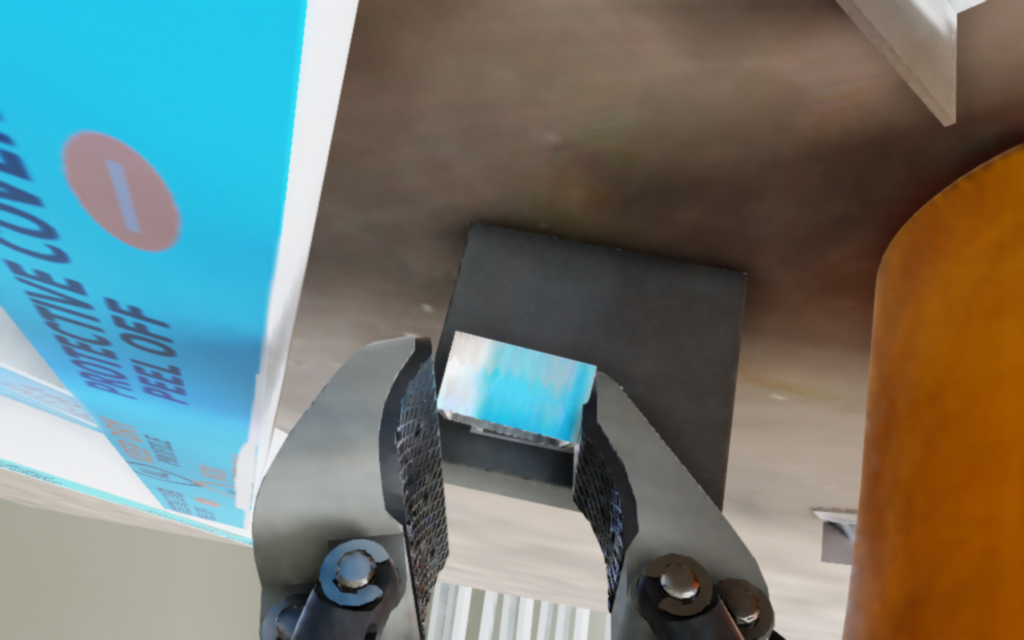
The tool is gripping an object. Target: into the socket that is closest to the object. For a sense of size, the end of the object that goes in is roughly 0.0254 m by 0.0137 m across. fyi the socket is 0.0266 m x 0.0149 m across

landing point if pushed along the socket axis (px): (512, 404)
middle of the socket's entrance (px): (547, 409)
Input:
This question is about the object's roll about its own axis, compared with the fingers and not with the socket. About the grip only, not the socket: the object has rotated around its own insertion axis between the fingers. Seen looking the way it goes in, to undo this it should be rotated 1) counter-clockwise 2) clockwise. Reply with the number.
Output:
1
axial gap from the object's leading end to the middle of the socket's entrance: 2.7 mm
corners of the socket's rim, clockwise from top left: (491, 363), (617, 388), (605, 457), (475, 430)
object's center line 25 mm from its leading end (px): (514, 387)
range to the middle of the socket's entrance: 16.8 cm
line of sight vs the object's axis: 6°
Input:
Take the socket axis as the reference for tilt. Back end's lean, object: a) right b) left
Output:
a
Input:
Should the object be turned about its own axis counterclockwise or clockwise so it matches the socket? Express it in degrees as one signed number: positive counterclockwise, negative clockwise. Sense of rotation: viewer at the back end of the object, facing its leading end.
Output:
2
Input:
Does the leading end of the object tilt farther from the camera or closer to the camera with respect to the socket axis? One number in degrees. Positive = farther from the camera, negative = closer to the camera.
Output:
12
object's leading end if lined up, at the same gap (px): (547, 405)
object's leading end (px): (512, 400)
